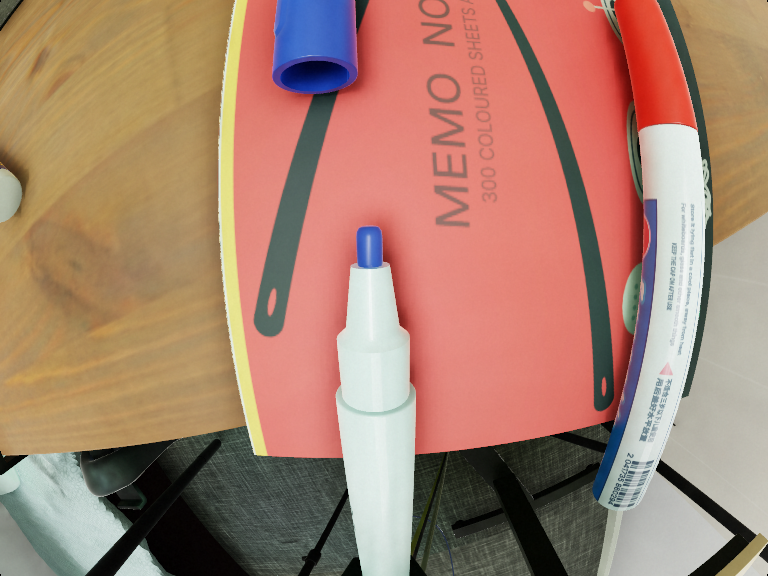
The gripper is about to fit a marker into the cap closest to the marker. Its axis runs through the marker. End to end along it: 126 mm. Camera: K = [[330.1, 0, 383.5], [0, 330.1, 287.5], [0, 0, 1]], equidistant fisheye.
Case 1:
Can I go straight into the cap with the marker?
Not yet. Tilt the marker's back end 7° to the near side, pivoting on its leading end. Move the marker 8 mm left and 5 mm to the far side. Then guide it straight in.
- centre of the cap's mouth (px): (314, 77)
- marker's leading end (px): (368, 226)
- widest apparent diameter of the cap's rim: 69 px
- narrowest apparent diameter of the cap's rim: 30 px
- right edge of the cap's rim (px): (349, 75)
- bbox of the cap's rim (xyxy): [280, 60, 349, 91]
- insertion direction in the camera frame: [-0.04, -0.99, -0.16]
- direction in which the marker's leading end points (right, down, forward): [-0.03, -0.96, -0.28]

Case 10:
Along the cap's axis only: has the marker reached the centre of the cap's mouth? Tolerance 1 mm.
no
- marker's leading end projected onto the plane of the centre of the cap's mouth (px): (362, 61)
